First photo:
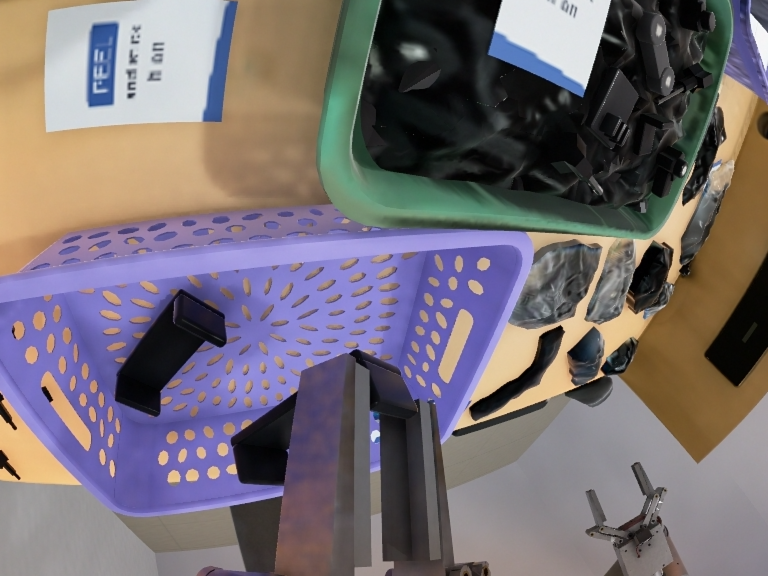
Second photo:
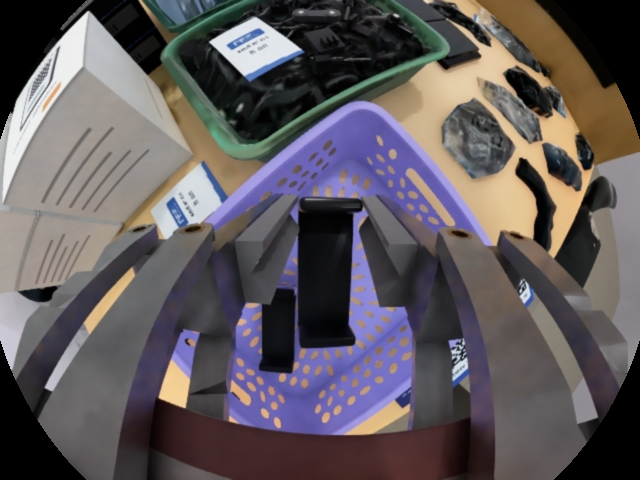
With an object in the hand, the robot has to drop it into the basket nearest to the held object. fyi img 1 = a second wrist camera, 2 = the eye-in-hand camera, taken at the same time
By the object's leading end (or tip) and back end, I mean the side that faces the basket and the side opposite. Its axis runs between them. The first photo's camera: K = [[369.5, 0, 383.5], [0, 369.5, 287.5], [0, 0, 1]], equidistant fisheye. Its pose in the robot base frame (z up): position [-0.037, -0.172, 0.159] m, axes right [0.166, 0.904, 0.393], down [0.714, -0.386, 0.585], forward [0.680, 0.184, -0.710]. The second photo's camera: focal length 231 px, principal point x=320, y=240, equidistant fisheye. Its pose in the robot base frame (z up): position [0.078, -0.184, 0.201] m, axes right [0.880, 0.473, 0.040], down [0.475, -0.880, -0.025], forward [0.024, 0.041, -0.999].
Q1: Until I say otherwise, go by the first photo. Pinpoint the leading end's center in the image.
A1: x=309, y=406

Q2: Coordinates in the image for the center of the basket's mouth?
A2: x=277, y=422

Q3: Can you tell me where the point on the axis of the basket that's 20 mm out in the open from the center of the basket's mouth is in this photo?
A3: x=288, y=460

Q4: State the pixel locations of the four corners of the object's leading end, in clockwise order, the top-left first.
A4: x=227, y=438, x=355, y=345, x=399, y=366, x=277, y=446

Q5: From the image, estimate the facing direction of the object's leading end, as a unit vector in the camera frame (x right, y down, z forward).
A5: [-0.36, -0.69, 0.63]

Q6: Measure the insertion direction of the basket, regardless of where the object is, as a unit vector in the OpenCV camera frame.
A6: [-0.39, -0.58, 0.71]

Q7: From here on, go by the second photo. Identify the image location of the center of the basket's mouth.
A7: x=329, y=306

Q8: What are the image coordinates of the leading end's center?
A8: x=324, y=269

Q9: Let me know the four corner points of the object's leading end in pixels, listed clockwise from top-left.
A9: x=298, y=199, x=352, y=201, x=346, y=328, x=297, y=330

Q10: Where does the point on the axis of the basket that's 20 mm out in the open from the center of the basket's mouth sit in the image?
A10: x=332, y=315

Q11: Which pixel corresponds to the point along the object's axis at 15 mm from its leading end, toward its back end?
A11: x=328, y=275

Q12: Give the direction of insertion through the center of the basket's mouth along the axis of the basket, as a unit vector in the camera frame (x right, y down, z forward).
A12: [-0.04, 0.02, 1.00]

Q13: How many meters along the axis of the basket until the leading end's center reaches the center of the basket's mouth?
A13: 0.008 m

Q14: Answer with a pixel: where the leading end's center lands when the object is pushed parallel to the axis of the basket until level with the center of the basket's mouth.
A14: x=323, y=267

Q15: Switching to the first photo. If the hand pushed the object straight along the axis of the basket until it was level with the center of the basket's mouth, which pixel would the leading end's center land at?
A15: x=304, y=392

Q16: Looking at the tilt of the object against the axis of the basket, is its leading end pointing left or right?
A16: Right

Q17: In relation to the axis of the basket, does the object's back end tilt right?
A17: No

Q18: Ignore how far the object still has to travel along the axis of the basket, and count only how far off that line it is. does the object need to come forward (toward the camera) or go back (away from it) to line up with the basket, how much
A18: back, 18 mm

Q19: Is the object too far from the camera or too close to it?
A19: Too close to the camera, by 18 mm.

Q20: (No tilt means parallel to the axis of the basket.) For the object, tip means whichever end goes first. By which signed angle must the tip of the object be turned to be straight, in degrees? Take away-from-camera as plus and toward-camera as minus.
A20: +8°

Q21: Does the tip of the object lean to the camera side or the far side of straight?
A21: It leans to the camera side, by 8°.

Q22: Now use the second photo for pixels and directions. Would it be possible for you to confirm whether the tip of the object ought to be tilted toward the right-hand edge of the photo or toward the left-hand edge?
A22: It ought to be tilted toward the right-hand edge.
